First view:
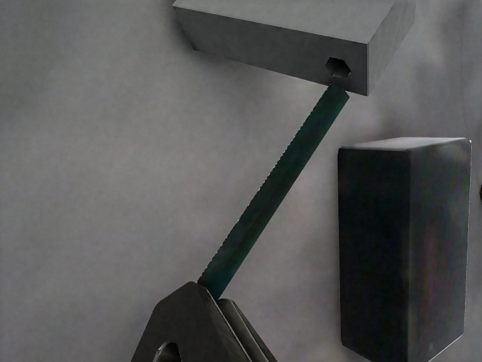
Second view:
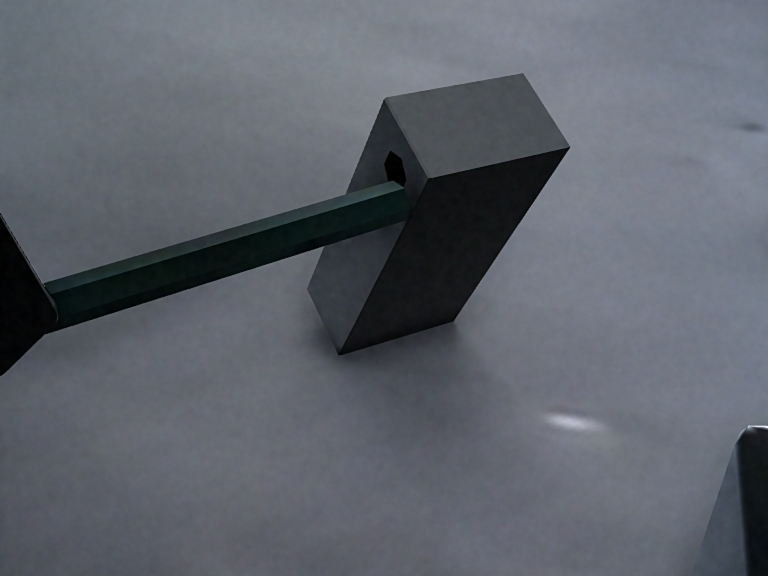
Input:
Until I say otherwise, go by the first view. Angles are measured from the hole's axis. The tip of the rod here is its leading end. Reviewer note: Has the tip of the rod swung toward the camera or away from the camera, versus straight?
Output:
The tip has swung 3.5° toward the camera.
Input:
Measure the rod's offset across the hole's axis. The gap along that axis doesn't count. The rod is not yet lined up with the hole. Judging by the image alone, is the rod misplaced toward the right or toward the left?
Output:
Toward the right
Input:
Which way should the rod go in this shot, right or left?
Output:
It should go left.
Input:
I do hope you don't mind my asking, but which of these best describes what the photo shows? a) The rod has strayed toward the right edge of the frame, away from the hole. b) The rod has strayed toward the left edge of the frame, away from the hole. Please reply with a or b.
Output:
a
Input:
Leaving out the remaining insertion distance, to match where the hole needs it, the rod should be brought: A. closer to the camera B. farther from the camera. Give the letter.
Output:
A
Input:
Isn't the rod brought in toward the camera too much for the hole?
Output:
No
